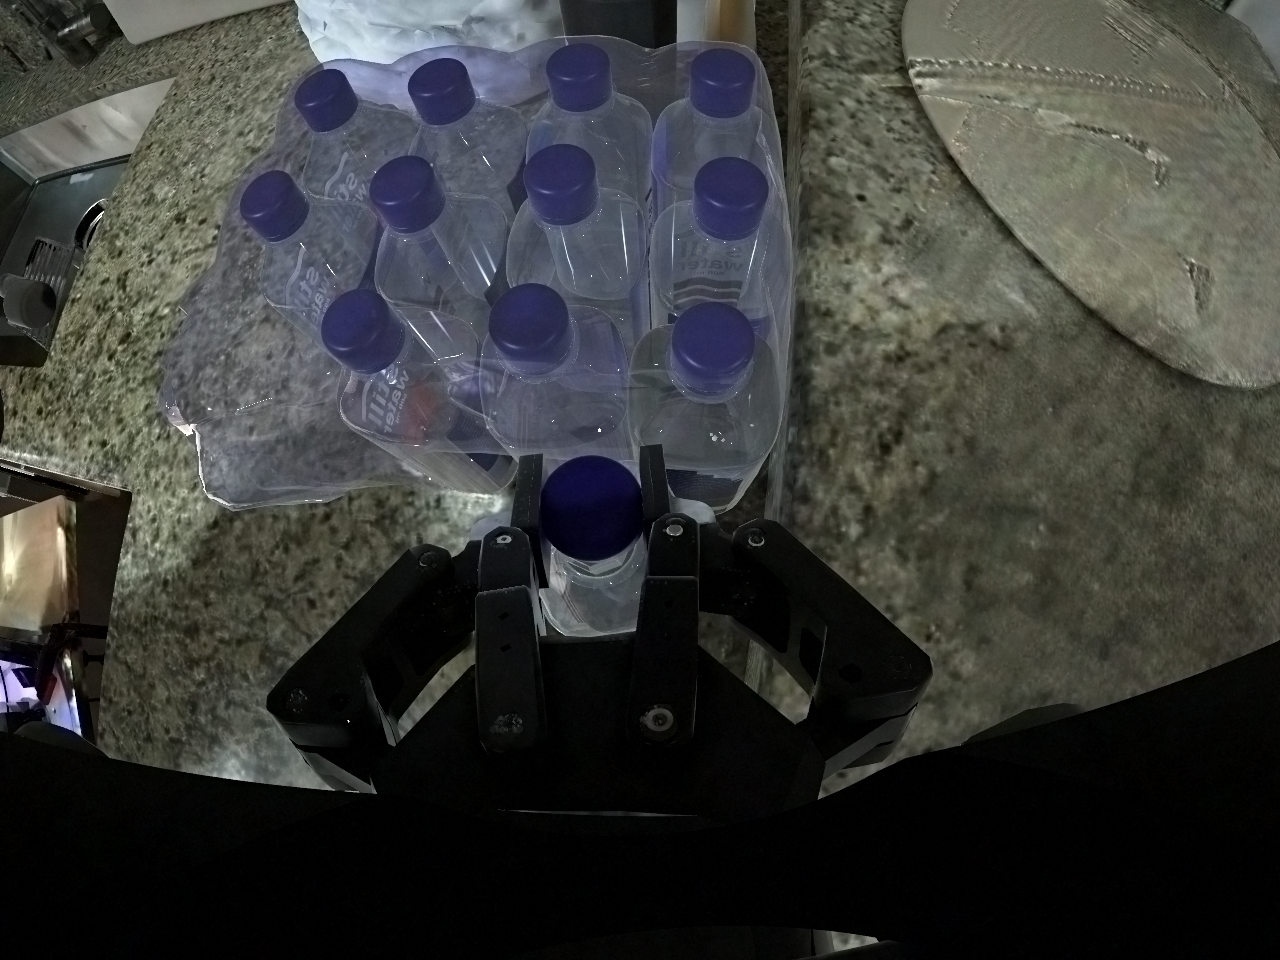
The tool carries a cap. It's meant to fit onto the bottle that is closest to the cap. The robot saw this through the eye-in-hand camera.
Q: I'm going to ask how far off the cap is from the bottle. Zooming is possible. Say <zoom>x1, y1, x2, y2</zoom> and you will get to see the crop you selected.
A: <zoom>540, 400, 740, 600</zoom>
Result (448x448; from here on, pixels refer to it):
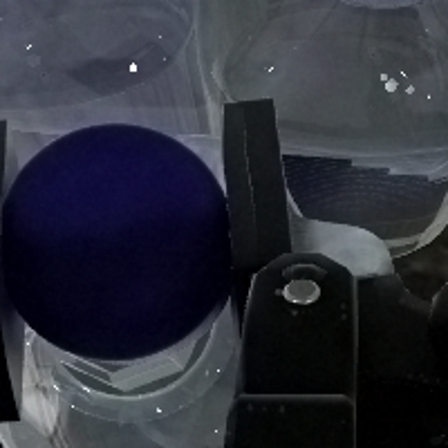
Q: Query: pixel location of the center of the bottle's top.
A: [115, 295]
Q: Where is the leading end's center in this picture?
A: [127, 255]
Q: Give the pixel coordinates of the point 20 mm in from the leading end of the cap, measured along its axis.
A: [111, 238]
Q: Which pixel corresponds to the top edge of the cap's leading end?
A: [128, 146]
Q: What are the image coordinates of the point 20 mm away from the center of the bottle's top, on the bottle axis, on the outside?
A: [98, 274]
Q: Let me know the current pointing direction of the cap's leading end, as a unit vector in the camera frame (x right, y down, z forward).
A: [0.03, 0.15, 0.99]
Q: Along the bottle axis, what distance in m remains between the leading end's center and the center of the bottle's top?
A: Can't tell exactly when looking along the axis: about 0.0000 to 0.0080 m. A side view would settle it.
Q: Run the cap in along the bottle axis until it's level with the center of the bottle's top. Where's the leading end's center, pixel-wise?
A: [130, 259]
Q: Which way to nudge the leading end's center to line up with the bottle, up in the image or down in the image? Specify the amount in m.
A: down, 0.0049 m
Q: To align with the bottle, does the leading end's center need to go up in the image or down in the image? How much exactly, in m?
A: down, 0.0049 m
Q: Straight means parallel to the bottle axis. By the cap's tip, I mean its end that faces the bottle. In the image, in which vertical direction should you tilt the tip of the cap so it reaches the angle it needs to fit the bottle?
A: Down
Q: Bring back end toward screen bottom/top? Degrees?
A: Toward screen top, 3°
